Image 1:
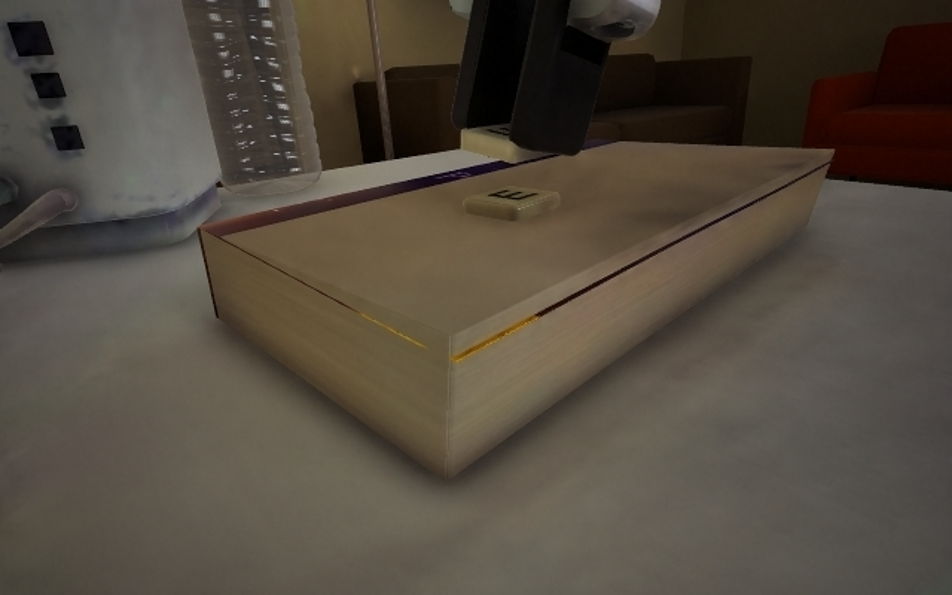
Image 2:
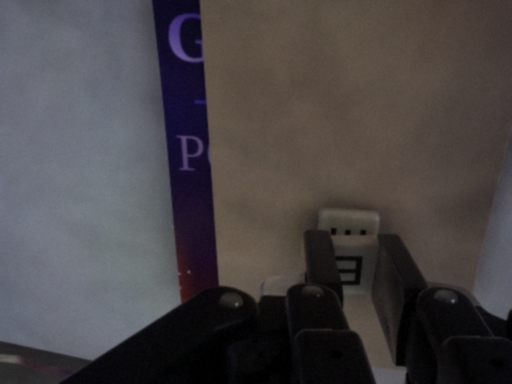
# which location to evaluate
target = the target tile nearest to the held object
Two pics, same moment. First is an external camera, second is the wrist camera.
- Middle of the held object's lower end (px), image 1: (510, 150)
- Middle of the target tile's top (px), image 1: (511, 194)
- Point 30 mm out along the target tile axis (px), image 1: (506, 72)
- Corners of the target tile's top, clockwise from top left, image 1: (459, 197), (508, 184), (562, 191), (514, 206)
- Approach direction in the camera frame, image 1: [0.06, 0.92, 0.39]
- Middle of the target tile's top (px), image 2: (347, 239)
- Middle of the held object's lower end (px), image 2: (346, 260)
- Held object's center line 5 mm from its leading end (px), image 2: (347, 270)
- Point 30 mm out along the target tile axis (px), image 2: (344, 301)
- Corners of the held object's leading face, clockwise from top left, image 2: (316, 234), (380, 234), (374, 284), (313, 283)
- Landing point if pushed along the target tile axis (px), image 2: (347, 238)
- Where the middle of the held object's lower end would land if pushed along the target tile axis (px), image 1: (511, 194)
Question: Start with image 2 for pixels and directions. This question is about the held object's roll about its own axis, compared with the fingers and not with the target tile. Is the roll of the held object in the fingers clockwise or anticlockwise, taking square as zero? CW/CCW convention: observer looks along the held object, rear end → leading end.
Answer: Anticlockwise
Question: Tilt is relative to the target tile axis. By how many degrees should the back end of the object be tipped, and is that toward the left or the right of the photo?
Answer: 8°, toward the left.
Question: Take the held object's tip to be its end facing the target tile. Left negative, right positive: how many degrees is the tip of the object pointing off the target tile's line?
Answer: -8°
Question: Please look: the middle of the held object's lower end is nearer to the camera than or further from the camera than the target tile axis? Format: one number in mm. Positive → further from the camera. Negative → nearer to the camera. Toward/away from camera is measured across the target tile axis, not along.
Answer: 0
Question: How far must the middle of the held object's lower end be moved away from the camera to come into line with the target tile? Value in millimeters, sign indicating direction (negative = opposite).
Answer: 0
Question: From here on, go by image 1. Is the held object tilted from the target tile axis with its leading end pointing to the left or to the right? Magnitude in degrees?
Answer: 6 deg left
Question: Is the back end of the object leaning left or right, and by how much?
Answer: Right, 6°
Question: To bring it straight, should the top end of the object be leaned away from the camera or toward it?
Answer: Lean it 6 degrees away from the camera.
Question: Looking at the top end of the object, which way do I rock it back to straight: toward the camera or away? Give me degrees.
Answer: Away from the camera, 6°
